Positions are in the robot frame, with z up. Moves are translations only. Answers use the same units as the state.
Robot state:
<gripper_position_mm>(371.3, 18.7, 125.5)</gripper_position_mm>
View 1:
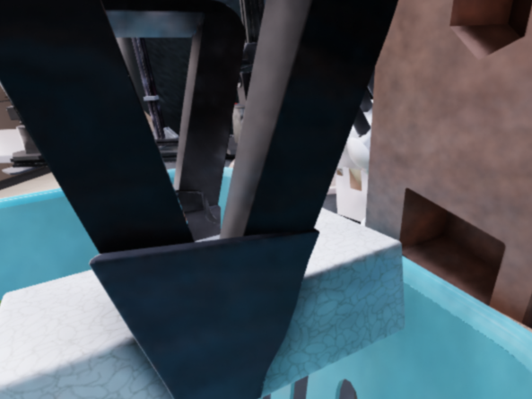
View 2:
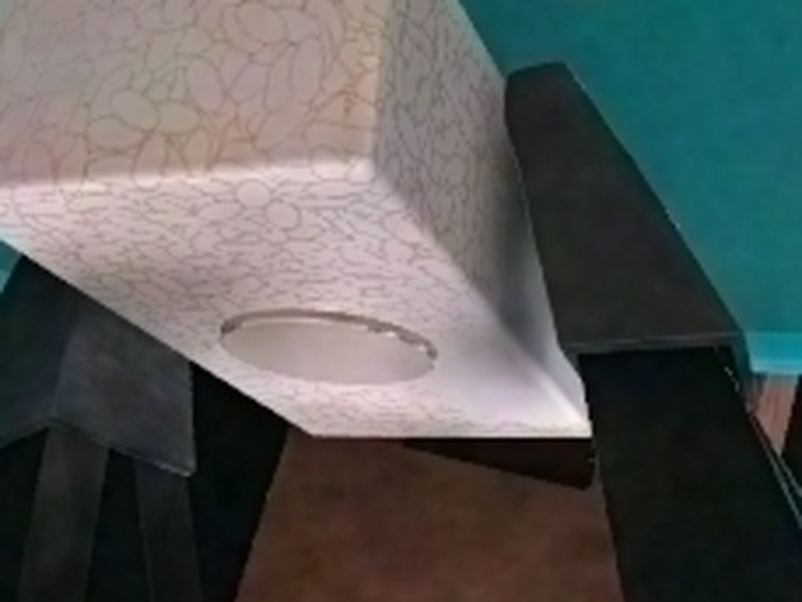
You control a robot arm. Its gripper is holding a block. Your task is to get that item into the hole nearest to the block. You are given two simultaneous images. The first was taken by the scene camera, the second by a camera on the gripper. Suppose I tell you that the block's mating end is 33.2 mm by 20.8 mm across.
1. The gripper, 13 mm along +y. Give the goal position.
(371.3, 31.7, 125.5)
